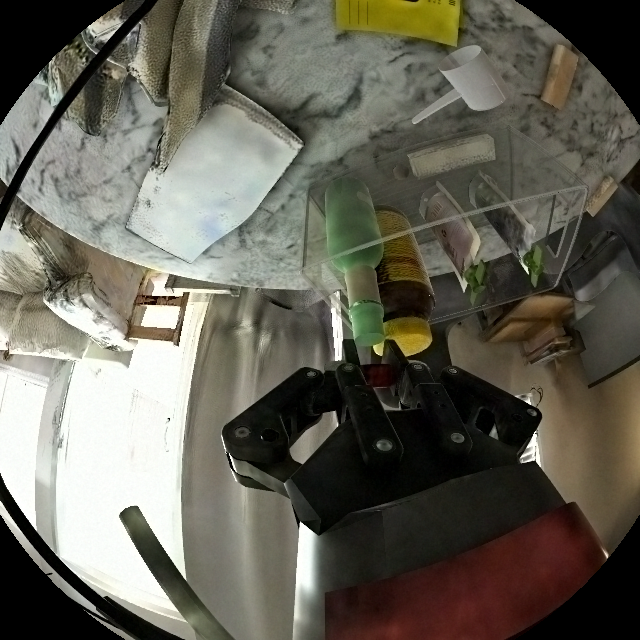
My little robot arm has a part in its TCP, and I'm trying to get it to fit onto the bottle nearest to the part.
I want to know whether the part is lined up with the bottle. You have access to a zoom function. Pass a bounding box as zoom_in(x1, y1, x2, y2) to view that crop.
zoom_in(310, 290, 420, 400)
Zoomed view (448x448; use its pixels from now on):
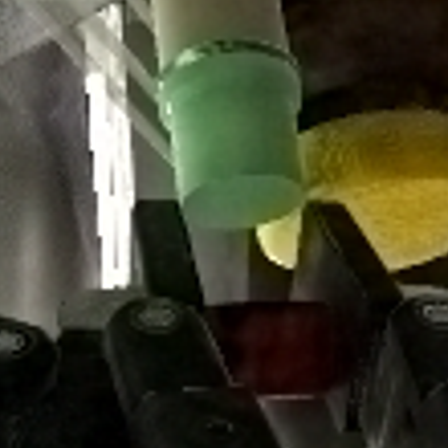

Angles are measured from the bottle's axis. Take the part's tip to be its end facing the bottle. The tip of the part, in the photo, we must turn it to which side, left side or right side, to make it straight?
left

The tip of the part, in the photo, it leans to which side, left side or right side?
right

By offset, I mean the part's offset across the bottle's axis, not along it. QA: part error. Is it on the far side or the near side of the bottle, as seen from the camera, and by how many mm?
Near side, 12.6 mm

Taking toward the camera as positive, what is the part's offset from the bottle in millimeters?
12.6 mm

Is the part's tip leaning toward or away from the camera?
It's leaning toward the camera.

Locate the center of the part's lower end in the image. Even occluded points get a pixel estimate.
(252, 309)

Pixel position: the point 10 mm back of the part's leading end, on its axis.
(253, 376)

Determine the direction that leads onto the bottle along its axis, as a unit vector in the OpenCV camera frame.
[-0.02, -0.86, 0.51]

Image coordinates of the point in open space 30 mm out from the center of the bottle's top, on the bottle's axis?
(261, 374)

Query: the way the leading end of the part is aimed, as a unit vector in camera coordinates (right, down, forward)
[0.00, -0.96, 0.27]

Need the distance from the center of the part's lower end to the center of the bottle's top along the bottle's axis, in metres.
0.0235

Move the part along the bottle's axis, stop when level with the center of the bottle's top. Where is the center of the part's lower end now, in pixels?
(236, 170)

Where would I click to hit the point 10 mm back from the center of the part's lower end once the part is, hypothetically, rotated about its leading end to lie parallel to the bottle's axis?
(258, 373)

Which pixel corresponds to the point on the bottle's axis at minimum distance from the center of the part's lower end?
(257, 335)
